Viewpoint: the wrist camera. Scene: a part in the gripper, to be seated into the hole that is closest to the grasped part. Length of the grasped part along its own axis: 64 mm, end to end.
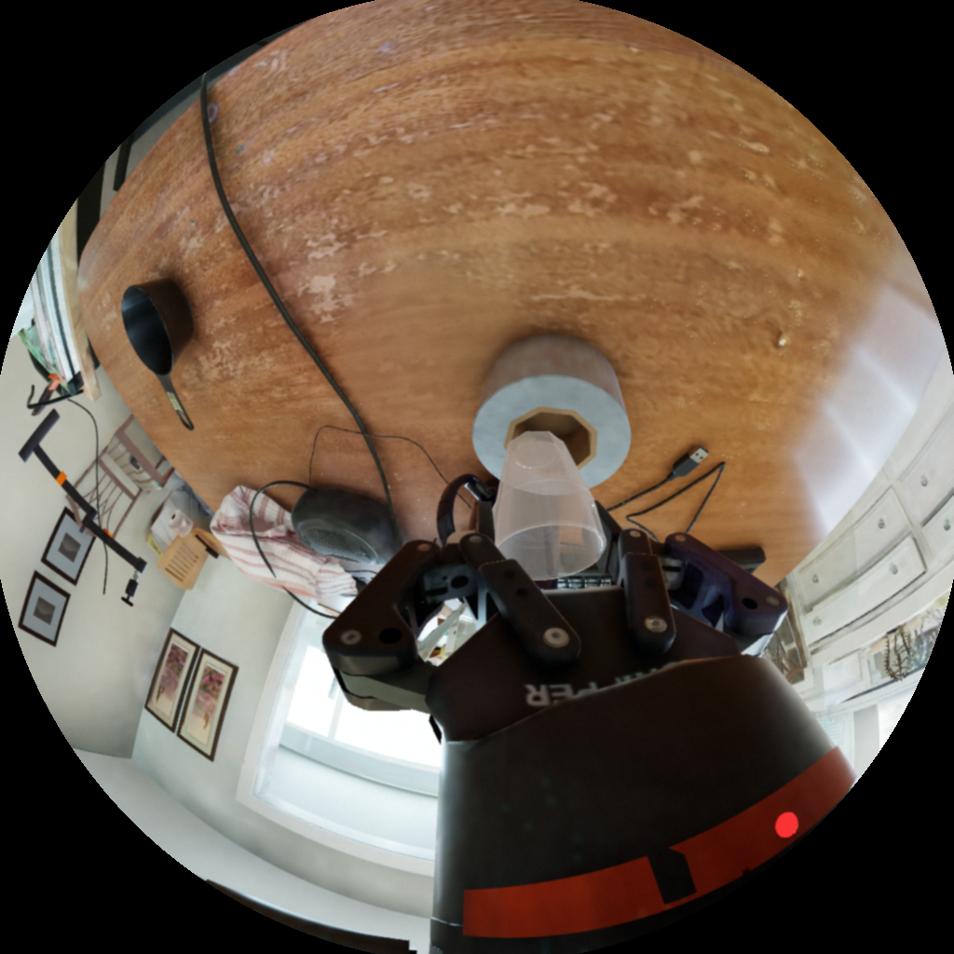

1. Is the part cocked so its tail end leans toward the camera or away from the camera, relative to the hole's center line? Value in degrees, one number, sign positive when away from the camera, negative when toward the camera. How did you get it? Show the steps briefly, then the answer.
Leading end at [534, 452]
50 mm back along its center line: [546, 529]
If it were straight, that would be at [528, 529]
The difference has a component of 0.5 px toward the camera
At about 1.2 px/mm, that's 0.5 / 1.2 = 0.4 mm
Its tail end leans asin(0.4 / 50) = 0° that way
Answer: 0
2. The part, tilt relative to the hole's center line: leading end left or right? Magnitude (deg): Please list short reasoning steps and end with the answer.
Leading end at [534, 452]
50 mm back along its center line: [546, 529]
If it were straight, that would be at [528, 529]
The difference has a component of 17.5 px right
At about 2.2 px/mm, that's 17.5 / 2.2 = 8.0 mm
Its tail end leans asin(8.0 / 50) = 9° that way, so its leading end points left
Answer: left, 9°
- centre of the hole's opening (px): [551, 444]
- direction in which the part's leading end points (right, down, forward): [0.01, -0.74, 0.67]
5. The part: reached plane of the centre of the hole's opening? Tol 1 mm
no
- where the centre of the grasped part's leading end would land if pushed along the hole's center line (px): [535, 442]
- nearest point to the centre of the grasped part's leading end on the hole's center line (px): [551, 455]
